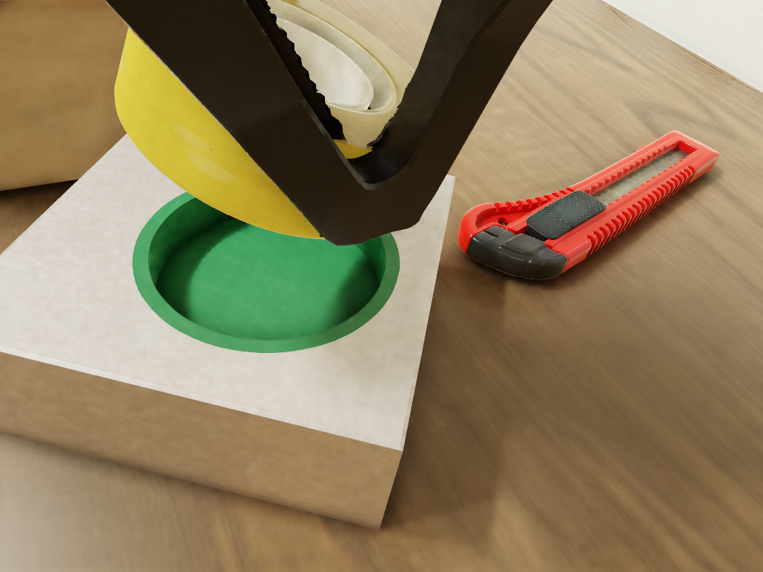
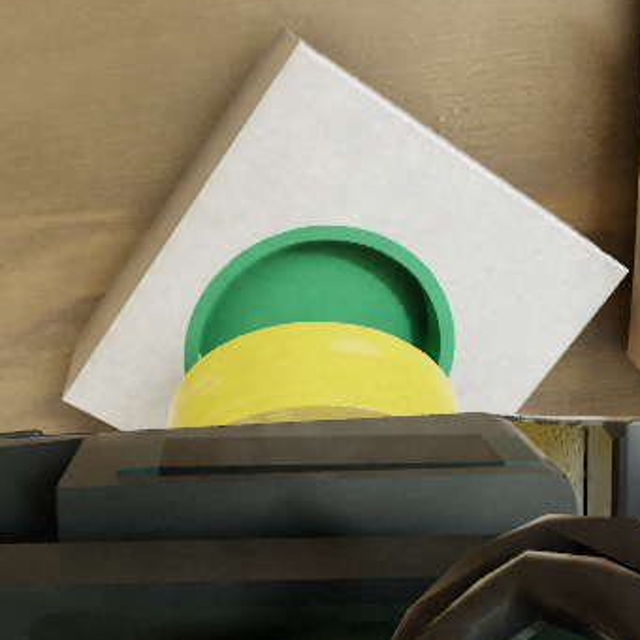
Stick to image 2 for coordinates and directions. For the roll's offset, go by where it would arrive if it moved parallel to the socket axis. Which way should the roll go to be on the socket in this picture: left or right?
right
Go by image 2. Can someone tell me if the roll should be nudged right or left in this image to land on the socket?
It should be nudged right.
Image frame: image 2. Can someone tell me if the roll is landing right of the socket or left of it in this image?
It's landing left of it.
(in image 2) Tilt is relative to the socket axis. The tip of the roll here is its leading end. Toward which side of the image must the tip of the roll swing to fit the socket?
Left
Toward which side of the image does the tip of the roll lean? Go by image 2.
Right
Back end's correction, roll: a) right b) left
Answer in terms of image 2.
a
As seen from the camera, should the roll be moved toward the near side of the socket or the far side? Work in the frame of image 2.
far
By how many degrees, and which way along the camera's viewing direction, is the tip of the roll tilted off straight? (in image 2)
18° toward the camera
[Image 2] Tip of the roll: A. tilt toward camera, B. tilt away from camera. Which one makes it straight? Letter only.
B
